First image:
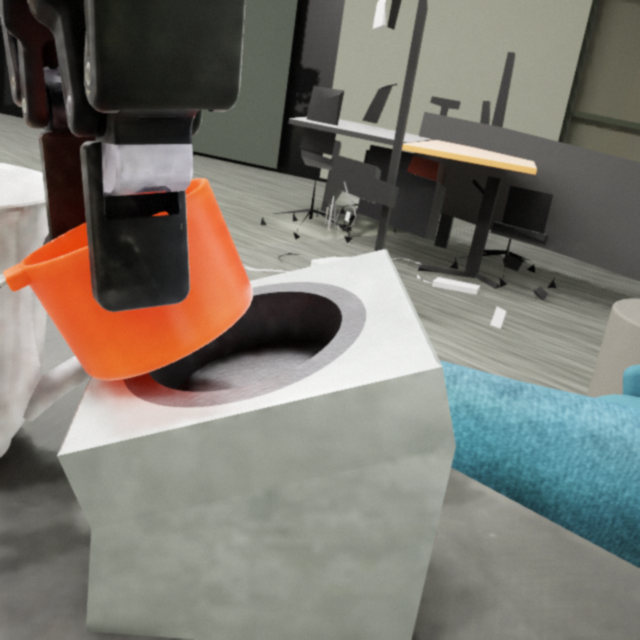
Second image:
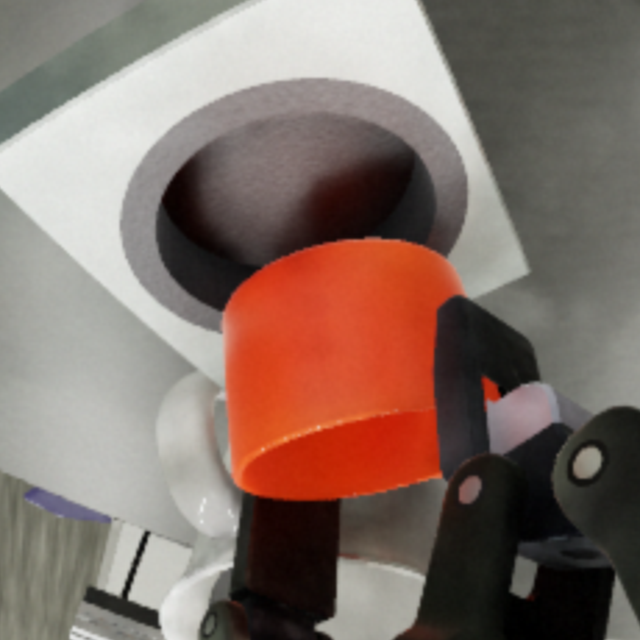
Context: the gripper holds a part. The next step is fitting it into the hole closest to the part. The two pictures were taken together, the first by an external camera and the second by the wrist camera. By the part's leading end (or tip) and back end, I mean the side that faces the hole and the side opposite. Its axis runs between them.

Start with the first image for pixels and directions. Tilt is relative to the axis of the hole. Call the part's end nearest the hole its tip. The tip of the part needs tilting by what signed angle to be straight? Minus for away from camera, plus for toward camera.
-6°
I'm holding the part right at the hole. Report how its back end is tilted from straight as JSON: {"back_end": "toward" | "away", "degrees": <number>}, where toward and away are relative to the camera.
{"back_end": "away", "degrees": 6}
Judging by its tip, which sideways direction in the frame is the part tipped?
Right
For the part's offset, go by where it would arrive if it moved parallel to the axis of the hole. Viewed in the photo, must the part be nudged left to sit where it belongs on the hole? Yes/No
No
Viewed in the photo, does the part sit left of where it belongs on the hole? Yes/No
Yes
